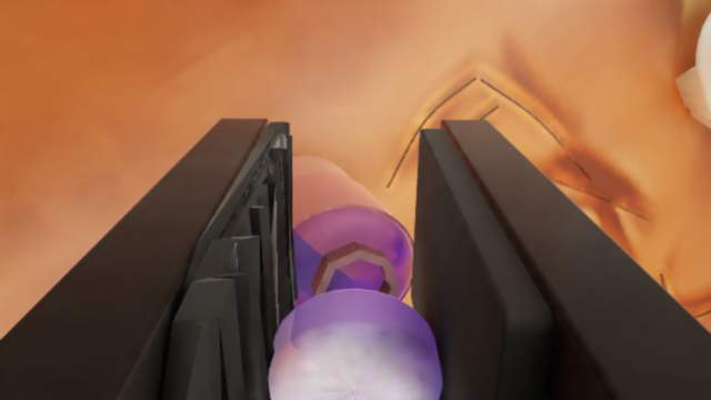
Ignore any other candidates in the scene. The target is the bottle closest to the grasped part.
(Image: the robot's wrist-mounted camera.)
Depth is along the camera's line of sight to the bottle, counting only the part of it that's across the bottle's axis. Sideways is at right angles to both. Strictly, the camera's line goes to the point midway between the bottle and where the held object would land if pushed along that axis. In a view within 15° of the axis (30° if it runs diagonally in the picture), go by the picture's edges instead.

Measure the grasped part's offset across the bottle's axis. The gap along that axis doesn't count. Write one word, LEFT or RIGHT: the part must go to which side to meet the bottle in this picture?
RIGHT

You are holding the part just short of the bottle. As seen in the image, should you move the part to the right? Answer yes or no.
Yes

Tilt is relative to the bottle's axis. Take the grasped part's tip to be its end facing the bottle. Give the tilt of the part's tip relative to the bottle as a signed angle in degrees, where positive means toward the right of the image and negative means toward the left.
+15.2°

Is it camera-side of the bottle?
Yes.

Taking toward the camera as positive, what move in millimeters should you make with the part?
-7.3 mm

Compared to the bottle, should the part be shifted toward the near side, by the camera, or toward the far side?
Toward the far side, 7.3 mm.
